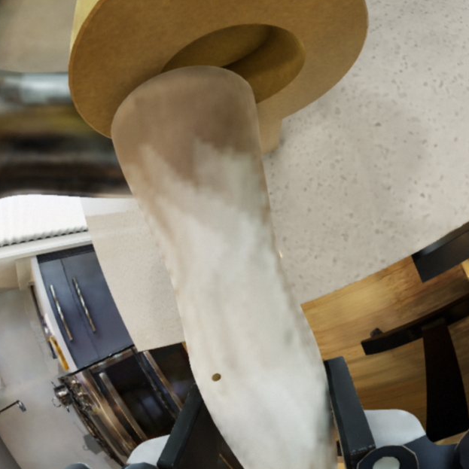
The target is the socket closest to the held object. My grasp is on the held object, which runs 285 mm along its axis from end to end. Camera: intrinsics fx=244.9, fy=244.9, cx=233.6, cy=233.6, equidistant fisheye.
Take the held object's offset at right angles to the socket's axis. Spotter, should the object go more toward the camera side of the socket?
Yes
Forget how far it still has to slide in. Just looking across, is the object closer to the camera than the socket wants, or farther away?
farther away
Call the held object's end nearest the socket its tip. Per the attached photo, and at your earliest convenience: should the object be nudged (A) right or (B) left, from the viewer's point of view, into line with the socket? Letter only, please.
A
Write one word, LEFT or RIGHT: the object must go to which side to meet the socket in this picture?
RIGHT
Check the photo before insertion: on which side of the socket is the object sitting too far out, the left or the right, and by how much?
The left, 19.1 mm
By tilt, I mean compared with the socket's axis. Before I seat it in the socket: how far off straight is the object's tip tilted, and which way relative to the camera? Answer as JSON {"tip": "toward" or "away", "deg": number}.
{"tip": "toward", "deg": 1.9}
